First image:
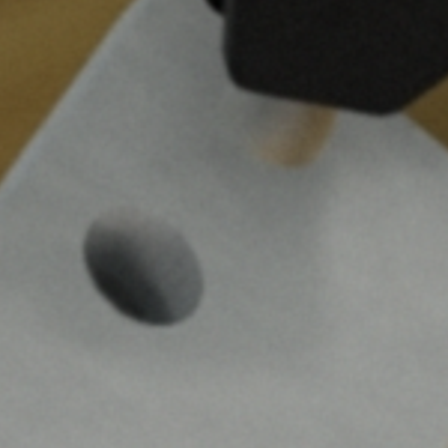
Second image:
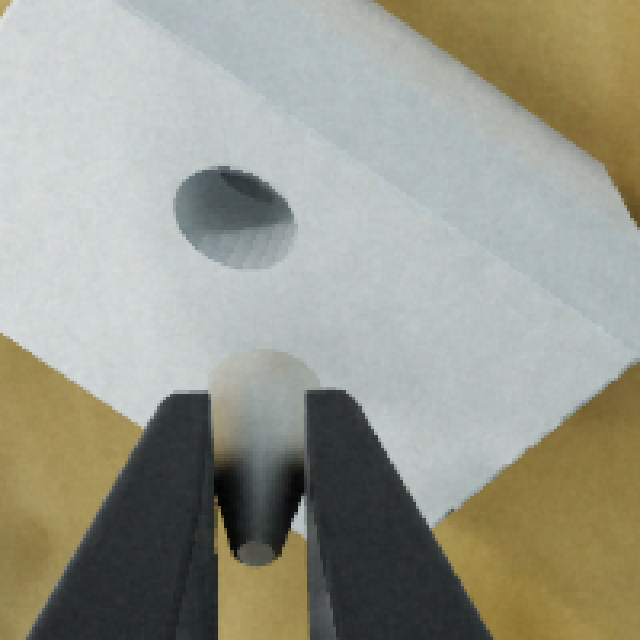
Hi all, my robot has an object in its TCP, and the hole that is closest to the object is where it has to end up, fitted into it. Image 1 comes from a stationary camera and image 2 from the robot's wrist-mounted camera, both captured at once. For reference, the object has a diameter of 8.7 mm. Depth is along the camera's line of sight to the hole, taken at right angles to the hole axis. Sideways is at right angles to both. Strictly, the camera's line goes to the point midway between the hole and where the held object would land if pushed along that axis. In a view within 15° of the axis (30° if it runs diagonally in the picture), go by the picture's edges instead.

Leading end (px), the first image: (269, 127)
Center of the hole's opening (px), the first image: (143, 266)
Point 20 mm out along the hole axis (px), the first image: (268, 136)
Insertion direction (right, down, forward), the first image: [-0.51, 0.49, 0.71]
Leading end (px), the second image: (263, 395)
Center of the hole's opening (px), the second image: (234, 219)
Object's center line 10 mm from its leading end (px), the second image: (258, 500)
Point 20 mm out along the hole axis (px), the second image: (149, 404)
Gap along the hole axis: 13.1 mm
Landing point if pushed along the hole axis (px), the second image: (308, 275)
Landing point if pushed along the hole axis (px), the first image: (189, 211)
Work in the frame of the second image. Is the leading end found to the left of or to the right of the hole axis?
Right
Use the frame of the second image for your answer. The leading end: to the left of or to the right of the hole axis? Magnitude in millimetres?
Right, 7.3 mm
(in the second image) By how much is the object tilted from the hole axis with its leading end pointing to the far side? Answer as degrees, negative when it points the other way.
8
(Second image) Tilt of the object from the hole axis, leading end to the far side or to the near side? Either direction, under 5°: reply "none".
Far side
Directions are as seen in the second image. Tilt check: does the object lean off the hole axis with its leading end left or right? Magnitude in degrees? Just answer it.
Left, 12°
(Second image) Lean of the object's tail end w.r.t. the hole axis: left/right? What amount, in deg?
Right, 12°
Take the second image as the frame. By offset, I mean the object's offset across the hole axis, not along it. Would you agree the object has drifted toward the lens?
No
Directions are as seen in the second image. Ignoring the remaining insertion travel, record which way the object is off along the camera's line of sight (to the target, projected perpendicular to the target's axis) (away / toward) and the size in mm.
Away, 2.4 mm
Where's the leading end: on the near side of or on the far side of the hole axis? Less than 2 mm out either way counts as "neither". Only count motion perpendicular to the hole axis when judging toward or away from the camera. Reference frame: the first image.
Far side
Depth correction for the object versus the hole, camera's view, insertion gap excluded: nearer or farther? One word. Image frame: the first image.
nearer
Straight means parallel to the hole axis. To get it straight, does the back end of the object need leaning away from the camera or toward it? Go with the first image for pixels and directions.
Toward the camera
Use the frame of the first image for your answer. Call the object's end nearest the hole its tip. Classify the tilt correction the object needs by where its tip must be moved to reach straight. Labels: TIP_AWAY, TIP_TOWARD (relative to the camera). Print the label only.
TIP_AWAY
